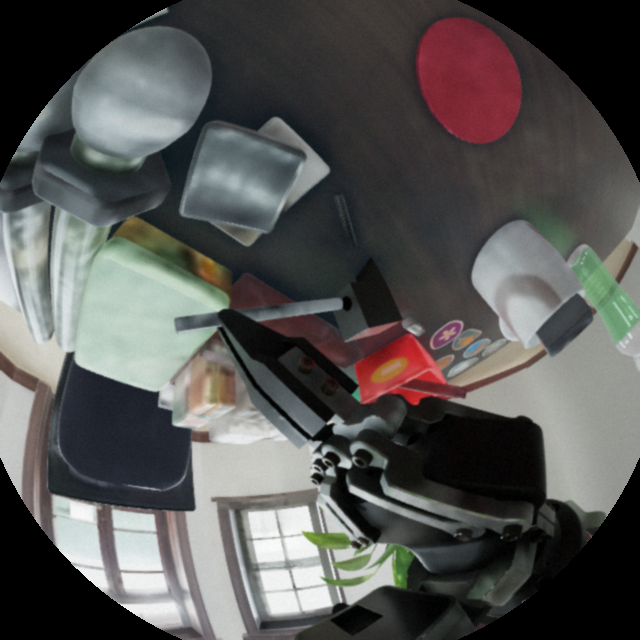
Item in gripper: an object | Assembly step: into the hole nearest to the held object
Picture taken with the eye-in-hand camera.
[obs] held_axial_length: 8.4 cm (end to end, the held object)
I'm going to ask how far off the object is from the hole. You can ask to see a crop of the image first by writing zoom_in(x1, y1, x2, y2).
zoom_in(280, 240, 390, 350)
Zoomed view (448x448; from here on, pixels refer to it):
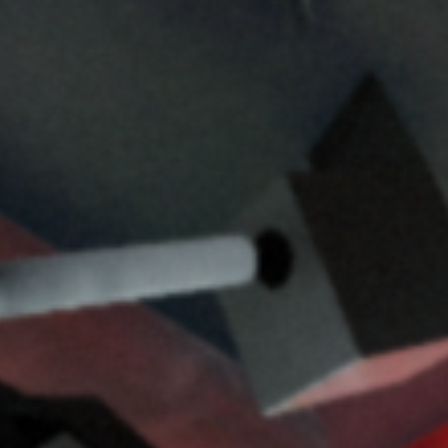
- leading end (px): x=243, y=258
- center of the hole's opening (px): x=271, y=258
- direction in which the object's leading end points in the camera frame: [0.81, -0.13, 0.58]
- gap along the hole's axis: 8.4 mm
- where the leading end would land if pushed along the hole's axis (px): x=289, y=253

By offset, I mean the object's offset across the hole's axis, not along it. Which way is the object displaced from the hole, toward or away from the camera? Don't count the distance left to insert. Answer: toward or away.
toward

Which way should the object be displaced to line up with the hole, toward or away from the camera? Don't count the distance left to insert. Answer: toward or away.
away
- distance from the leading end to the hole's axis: 3.9 mm
